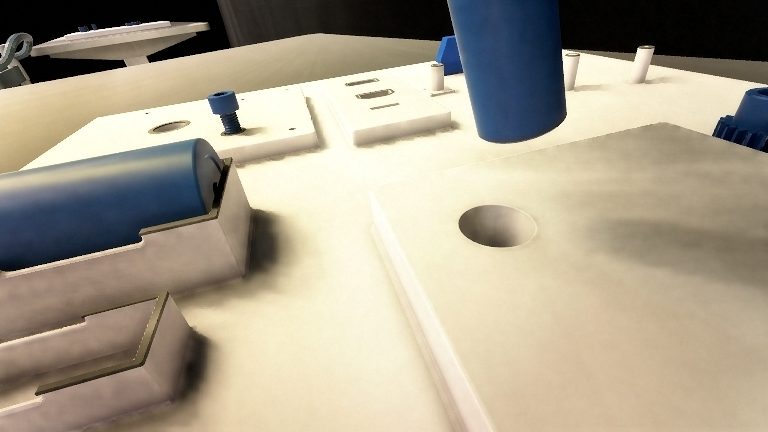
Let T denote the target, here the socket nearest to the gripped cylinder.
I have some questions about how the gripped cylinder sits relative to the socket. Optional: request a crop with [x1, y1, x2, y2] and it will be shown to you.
[360, 0, 730, 370]
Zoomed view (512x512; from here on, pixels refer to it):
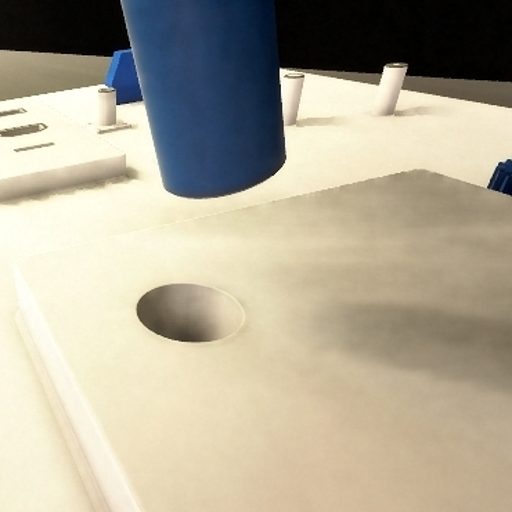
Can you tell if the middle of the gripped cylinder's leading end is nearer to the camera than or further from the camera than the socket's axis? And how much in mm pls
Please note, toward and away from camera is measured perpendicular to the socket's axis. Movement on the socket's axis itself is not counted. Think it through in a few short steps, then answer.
Bottom at [221, 172], socket at [188, 309]
Gap along the axis ≈ 23.1 mm
Pushed straight in, it lands at [206, 307]
Its miss has a component of 4.0 px further from the camera
Scale that way ≈ 3.43 px/mm
Offset = 4.0 / 3.43 = 1.2 mm
=> 1.2 mm further
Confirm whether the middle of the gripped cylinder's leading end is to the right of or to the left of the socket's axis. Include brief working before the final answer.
Bottom at [221, 172], socket at [188, 309]
Gap along the axis ≈ 23.1 mm
Pushed straight in, it lands at [206, 307]
Its miss has a component of 17.3 px to the right
Scale that way ≈ 6.35 px/mm
Offset = 17.3 / 6.35 = 2.7 mm
=> Right
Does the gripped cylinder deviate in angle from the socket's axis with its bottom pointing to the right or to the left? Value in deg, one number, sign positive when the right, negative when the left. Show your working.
Bottom at [221, 172]
20 mm back along its center line: [197, 16]
If it were straight, that would be at [240, 5]
The difference has a component of 42.6 px to the left
At about 9.1 px/mm, that's 42.6 / 9.1 = 4.7 mm
Its top leans asin(4.7 / 20) = 14° that way, so its bottom points to the right
=> 14
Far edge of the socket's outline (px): [191, 283]
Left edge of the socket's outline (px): [137, 304]
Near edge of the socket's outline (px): [184, 341]
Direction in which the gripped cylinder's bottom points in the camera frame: [0.35, 0.78, 0.52]
